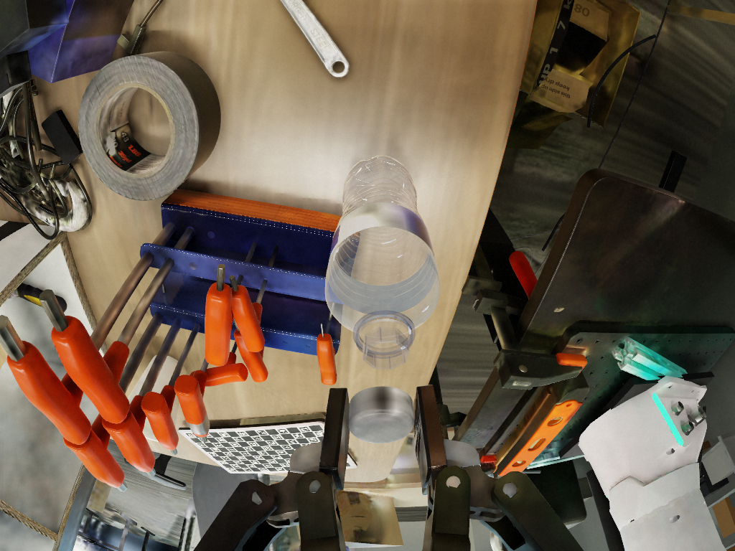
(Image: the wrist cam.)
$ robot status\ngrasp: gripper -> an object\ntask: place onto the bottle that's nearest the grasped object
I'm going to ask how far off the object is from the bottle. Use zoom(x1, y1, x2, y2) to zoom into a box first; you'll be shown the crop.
zoom(290, 310, 450, 470)
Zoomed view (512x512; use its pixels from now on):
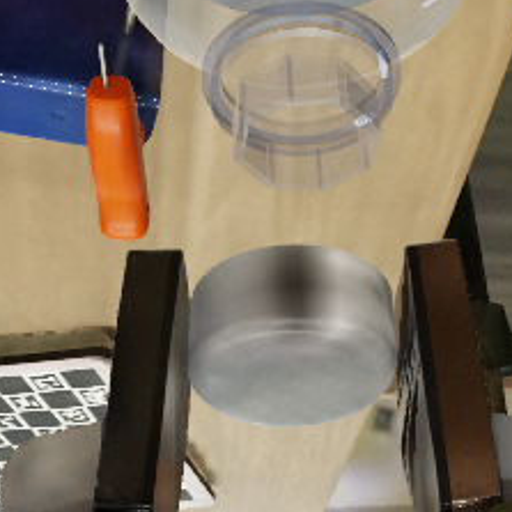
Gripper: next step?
Shift the object 3 mm right and 2 mm towards the camera. Then guide it straight on.
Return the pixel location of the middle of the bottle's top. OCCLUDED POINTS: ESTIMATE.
(306, 146)
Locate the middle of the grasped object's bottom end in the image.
(291, 305)
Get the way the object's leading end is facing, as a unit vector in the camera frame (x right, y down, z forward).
[0.01, -0.58, 0.82]
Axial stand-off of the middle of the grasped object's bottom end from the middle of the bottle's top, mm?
26 mm
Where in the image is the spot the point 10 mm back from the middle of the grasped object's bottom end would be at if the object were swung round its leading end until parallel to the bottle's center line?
(294, 371)
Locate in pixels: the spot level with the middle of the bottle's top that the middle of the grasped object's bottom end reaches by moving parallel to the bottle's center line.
(286, 156)
